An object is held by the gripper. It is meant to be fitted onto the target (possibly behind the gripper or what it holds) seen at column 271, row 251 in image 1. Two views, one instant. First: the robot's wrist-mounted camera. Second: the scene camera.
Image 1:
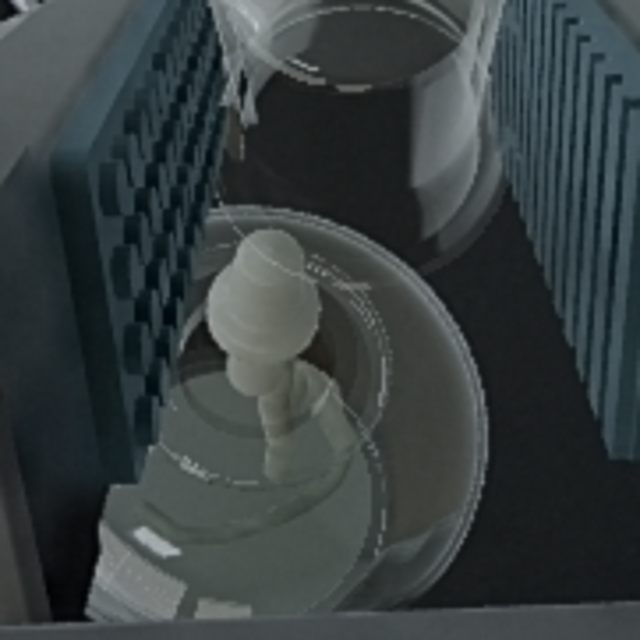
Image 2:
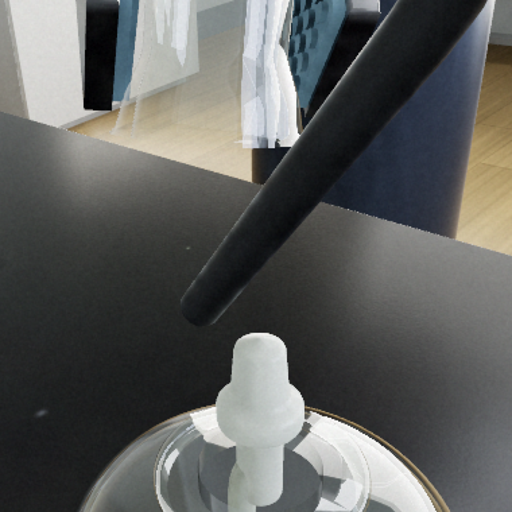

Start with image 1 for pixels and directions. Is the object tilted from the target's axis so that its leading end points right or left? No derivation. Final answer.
Right
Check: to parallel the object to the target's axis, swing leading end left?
Yes
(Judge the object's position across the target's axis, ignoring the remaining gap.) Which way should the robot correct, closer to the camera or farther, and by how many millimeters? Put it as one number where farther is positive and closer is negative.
+7 mm
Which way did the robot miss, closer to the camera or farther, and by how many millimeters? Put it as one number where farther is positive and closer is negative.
-7 mm
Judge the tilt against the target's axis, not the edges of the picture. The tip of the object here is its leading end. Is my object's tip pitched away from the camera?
Yes.
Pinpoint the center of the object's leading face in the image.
[360, 143]
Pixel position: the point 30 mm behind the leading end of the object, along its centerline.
[357, 14]
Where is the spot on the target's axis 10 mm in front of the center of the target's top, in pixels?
[276, 213]
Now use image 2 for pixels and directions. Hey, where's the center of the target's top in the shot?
[259, 340]
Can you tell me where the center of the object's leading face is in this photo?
[207, 140]
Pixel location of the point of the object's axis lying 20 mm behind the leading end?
[217, 17]
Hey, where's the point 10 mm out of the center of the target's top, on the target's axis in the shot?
[259, 296]
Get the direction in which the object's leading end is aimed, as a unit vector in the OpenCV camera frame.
[-0.05, 0.95, 0.31]
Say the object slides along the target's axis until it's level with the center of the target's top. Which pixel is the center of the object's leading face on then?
[214, 320]
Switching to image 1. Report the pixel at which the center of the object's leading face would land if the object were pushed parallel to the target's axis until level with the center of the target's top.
[324, 304]
